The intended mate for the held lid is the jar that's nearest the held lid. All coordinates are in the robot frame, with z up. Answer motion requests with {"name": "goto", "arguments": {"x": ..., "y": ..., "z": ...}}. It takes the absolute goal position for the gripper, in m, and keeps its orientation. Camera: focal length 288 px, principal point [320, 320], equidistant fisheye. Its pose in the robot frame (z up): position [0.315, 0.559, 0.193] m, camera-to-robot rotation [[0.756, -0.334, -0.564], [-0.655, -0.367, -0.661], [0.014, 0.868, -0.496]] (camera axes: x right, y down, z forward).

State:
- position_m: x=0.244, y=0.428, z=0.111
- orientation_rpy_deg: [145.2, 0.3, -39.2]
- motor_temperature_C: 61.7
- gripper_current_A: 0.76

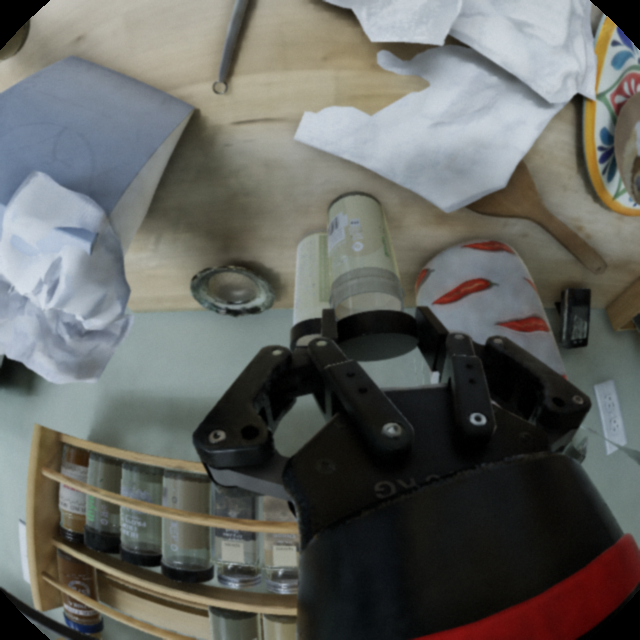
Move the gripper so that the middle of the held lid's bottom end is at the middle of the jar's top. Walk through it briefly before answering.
Now at x=0.244, y=0.428, z=0.111
Move by x=-0.004, y=-0.003, z=-0.015
x: 0.244 - 0.004 = 0.240
y: 0.428 - 0.003 = 0.425
z: 0.111 - 0.015 = 0.096
Final answer: {"name": "goto", "arguments": {"x": 0.240, "y": 0.425, "z": 0.096}}
